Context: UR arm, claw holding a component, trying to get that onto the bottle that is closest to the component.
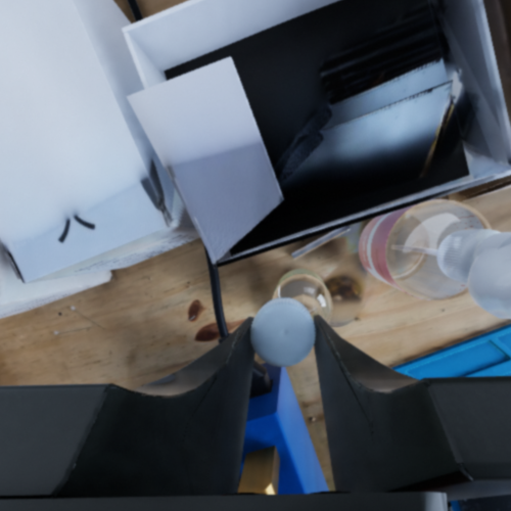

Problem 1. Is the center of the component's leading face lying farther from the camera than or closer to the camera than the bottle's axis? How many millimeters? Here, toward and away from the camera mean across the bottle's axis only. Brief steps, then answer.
Leading end at [283, 325], bottle at [302, 324]
Gap along the axis ≈ 6.3 mm
Pushed straight on, it lands at [284, 322]
Its miss has a component of 1.3 px closer to the camera
Scale that way ≈ 1.68 px/mm
Offset = 1.3 / 1.68 = 0.8 mm
Final answer: closer, 0.8 mm

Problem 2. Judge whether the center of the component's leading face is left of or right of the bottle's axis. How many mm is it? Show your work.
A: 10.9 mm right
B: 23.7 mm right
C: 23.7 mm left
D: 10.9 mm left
Leading end at [283, 325], bottle at [302, 324]
Gap along the axis ≈ 6.3 mm
Pushed straight on, it lands at [284, 322]
Its miss has a component of 18.9 px left
Scale that way ≈ 1.74 px/mm
Offset = 18.9 / 1.74 = 10.9 mm
Final answer: D

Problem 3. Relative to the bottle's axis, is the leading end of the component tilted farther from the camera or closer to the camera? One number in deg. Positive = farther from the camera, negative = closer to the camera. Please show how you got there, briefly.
If it were straight, the component would be seen about 18° from end-on
It's seen about 11° from end-on
Its rear end leans 18 - 11 = 7° closer to the camera, so its leading end points farther from the camera
Final answer: 7
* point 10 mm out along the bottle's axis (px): [303, 329]
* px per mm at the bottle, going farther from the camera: 1.7
